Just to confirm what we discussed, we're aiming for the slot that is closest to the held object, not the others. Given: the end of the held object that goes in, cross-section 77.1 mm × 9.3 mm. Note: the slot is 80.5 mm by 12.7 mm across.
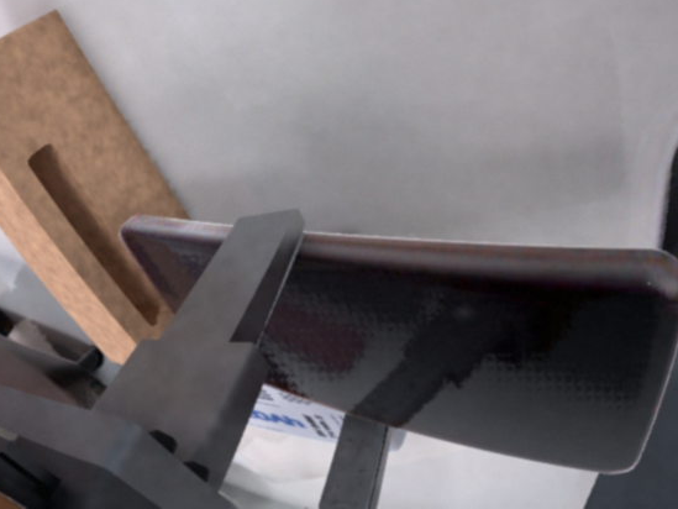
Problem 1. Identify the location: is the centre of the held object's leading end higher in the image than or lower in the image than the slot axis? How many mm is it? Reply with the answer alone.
22 mm lower

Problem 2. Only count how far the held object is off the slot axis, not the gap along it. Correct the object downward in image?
No

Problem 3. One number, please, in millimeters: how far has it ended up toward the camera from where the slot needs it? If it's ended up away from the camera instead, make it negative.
-27 mm

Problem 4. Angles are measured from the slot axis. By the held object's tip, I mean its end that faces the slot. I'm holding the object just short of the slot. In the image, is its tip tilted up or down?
Up

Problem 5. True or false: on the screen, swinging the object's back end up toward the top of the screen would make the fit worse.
False

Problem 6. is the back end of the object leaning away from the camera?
no

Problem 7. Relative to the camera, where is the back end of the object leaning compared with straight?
Toward the camera
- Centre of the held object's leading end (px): [170, 295]
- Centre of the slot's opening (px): [101, 240]
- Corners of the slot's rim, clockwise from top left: [25, 160], [50, 140], [170, 306], [152, 328]
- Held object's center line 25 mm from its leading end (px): [211, 308]
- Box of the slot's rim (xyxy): [25, 140, 170, 328]
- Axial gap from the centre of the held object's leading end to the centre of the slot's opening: 5 mm
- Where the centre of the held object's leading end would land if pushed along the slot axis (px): [162, 295]
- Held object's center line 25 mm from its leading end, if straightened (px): [213, 296]
